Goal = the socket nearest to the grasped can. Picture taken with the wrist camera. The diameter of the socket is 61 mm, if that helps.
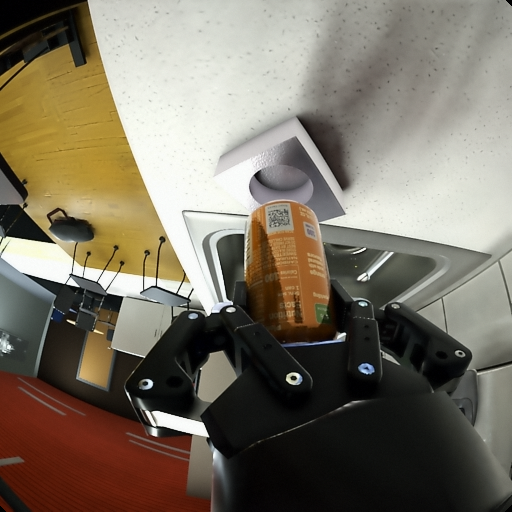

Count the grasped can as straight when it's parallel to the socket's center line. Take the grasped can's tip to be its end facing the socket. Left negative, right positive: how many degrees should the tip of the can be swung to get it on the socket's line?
8°
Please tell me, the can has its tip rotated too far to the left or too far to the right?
Too far to the left.
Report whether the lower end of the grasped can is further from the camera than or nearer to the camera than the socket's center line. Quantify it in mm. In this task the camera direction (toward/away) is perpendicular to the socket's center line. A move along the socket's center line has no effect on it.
12 mm nearer
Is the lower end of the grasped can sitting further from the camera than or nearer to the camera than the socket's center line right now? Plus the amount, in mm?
12 mm nearer
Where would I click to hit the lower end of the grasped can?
(280, 219)
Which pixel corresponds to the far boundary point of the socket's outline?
(279, 210)
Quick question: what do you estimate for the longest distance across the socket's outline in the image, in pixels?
64
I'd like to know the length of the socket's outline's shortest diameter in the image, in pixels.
45
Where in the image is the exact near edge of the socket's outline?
(282, 165)
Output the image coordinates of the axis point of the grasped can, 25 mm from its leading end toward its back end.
(283, 245)
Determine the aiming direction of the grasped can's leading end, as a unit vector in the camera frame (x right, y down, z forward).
[-0.03, -0.85, 0.53]
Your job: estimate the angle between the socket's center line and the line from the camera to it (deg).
45
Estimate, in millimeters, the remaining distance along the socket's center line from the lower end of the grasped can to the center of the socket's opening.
45 mm
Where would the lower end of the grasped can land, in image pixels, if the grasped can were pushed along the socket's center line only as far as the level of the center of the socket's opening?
(283, 180)
